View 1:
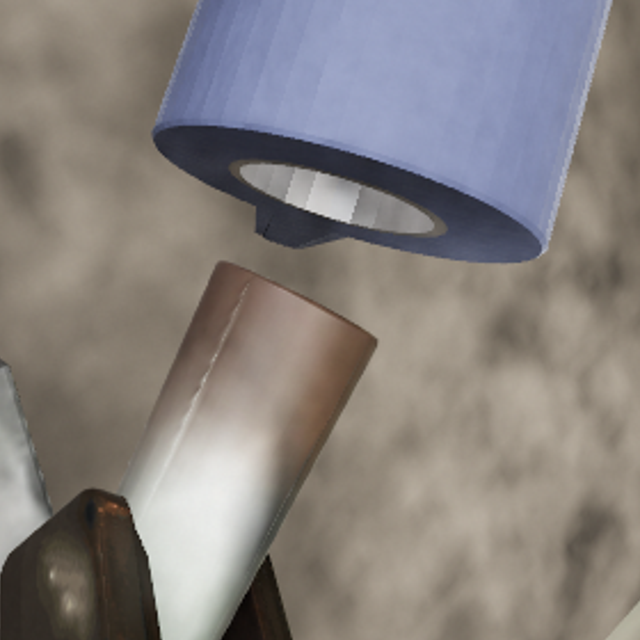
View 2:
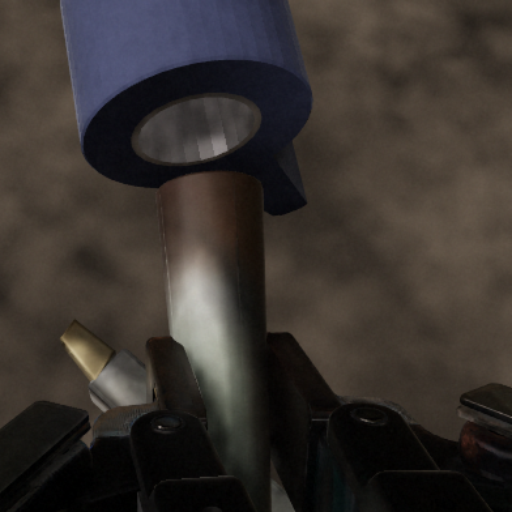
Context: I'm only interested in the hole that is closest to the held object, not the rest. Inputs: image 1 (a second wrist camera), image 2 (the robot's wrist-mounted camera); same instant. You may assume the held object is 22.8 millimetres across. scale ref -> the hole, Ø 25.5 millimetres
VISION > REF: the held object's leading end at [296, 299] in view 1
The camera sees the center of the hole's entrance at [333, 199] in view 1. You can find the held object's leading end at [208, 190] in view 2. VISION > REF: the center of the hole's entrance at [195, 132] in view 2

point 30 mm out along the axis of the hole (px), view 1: [263, 425]
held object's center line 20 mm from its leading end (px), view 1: [227, 440]
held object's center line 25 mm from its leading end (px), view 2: [215, 304]
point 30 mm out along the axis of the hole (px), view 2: [221, 258]
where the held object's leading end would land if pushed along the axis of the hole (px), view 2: [197, 135]
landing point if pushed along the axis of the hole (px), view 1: [327, 200]

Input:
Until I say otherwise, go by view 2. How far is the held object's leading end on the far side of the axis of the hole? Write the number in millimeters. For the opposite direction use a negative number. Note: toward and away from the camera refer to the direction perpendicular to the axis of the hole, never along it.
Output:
1.6

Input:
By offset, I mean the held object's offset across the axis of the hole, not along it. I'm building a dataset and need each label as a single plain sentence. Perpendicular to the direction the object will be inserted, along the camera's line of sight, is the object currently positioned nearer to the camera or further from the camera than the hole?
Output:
It is positioned further from the camera.

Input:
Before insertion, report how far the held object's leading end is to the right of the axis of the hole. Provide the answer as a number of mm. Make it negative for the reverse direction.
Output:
0.1

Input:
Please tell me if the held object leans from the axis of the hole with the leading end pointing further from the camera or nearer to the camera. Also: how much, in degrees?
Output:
4.9 degrees nearer

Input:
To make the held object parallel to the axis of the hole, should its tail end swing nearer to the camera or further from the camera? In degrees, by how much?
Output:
4.9 degrees nearer

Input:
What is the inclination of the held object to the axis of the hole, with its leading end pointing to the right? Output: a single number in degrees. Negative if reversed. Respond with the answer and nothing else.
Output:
7.1

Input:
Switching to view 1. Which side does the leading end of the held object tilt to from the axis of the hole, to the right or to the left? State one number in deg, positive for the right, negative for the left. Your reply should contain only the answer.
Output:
8.6

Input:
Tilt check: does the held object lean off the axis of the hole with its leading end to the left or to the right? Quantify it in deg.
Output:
8.6 degrees right
